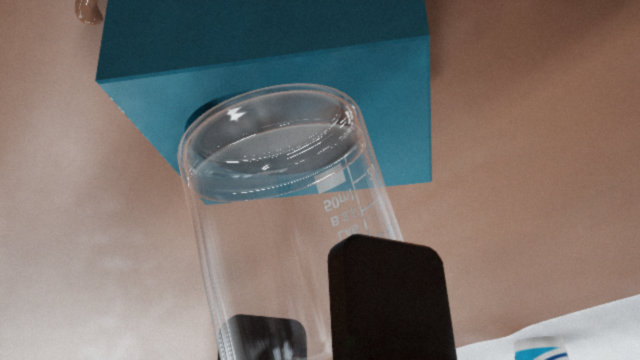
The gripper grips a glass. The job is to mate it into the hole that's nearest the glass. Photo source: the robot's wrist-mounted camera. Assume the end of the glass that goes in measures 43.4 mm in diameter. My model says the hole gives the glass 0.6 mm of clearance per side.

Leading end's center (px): (267, 124)
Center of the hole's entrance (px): (271, 137)
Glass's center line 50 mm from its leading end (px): (324, 336)
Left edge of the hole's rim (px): (185, 136)
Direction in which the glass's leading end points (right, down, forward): [-0.27, -0.91, 0.32]
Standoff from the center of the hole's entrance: 5.2 mm
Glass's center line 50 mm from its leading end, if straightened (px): (265, 341)
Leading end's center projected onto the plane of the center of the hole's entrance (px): (267, 105)
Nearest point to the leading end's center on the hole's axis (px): (271, 155)
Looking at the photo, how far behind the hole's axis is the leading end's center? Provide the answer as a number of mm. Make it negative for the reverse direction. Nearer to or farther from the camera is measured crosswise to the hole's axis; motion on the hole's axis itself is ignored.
-15.5
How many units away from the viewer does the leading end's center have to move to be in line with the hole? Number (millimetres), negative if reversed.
15.5
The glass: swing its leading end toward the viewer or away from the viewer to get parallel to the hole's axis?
Away
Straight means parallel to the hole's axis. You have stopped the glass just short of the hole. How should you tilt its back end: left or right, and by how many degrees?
Left, 14°
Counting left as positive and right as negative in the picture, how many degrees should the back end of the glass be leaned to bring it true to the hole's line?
14°
